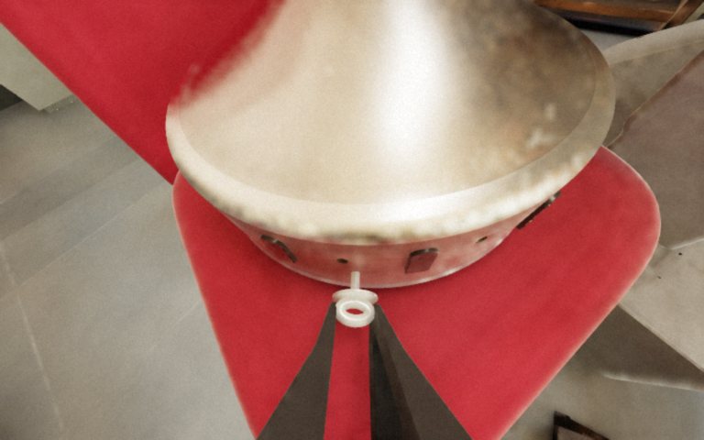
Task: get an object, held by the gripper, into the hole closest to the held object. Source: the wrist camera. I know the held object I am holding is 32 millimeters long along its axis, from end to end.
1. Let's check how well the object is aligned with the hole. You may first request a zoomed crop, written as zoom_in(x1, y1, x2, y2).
zoom_in(310, 240, 410, 340)
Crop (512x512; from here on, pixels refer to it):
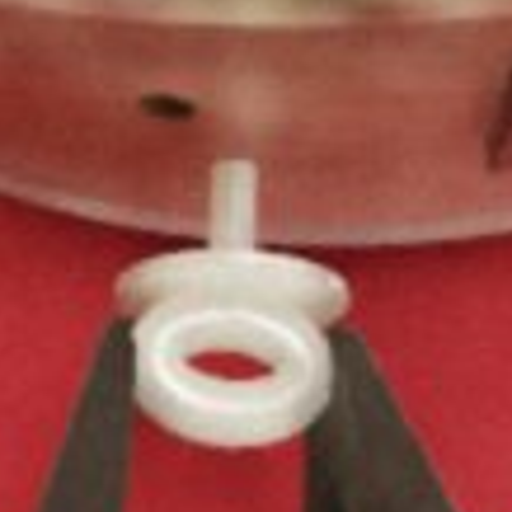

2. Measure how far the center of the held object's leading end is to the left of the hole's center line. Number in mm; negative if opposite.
-9

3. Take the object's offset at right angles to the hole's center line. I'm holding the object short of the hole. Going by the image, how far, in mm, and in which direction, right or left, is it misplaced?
9 mm, right

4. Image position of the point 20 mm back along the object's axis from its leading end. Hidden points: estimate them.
(230, 334)

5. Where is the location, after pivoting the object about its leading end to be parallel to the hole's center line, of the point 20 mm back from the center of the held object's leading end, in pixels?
(212, 338)

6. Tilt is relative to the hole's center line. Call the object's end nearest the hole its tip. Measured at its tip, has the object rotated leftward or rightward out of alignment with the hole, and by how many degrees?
Leftward, 5°

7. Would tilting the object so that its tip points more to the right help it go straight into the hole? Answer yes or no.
yes

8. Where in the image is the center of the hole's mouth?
(167, 108)

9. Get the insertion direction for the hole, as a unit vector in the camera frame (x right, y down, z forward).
[0.13, -0.86, 0.49]

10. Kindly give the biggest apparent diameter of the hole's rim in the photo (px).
53

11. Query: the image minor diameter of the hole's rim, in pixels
16

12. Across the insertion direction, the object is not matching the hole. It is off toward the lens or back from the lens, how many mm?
Back from the lens, 9 mm.

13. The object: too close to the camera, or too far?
Too far

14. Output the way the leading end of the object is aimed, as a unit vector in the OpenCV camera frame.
[0.03, -0.79, 0.61]

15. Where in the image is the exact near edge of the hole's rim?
(168, 100)

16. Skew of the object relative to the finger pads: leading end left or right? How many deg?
2 degrees left

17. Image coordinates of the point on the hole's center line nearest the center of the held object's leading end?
(163, 137)

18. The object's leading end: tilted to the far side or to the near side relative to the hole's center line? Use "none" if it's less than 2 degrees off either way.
Far side

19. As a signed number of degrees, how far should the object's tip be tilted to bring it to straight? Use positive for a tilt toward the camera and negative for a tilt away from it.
+9°

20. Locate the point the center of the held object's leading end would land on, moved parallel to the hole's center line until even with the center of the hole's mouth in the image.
(237, 141)

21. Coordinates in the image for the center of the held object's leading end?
(233, 168)
